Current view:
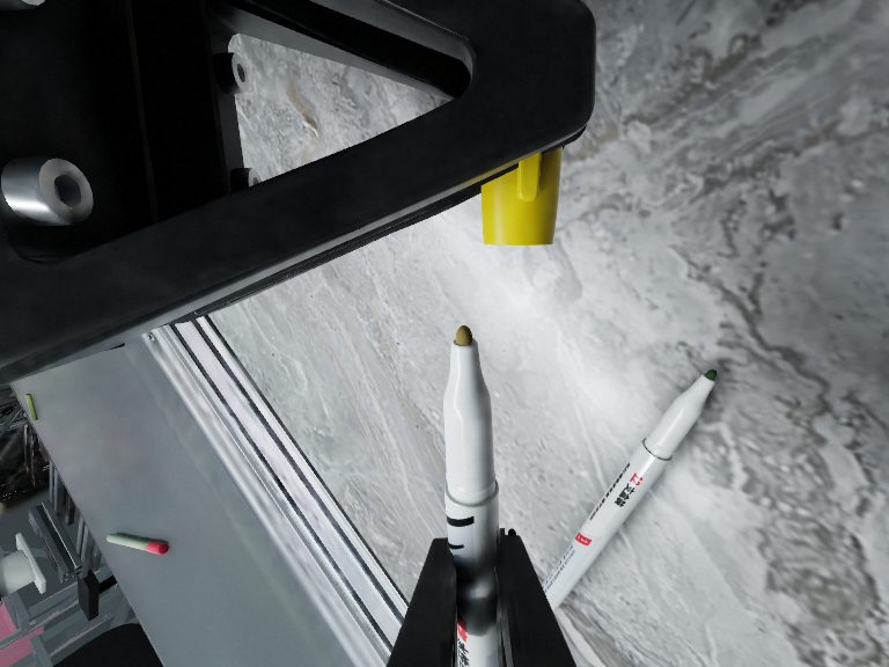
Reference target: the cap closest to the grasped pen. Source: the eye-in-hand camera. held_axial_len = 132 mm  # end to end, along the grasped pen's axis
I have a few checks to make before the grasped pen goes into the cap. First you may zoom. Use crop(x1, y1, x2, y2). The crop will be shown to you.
crop(310, 170, 630, 490)
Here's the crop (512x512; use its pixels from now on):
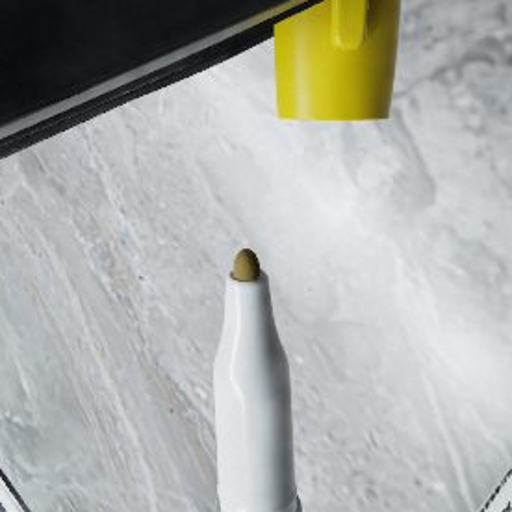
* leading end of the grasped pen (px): [245, 249]
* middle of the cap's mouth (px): [332, 118]
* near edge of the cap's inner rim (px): [335, 120]
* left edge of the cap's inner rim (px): [283, 118]
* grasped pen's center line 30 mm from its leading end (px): [257, 490]
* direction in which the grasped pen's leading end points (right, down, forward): [-0.06, -0.90, -0.43]
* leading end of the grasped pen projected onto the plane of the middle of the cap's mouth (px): [247, 120]
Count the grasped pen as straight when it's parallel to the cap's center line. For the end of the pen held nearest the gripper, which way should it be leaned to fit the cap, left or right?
left
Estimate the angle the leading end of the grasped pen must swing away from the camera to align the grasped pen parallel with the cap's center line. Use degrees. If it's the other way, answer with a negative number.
12
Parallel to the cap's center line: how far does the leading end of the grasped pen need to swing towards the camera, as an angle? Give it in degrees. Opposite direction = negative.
-12
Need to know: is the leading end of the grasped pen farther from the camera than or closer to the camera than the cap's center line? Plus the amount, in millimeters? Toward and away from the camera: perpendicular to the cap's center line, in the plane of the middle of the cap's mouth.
Unclear from this view: somewhere between 15.0 mm closer and 3.0 mm closer. A closer look or another angle would help.
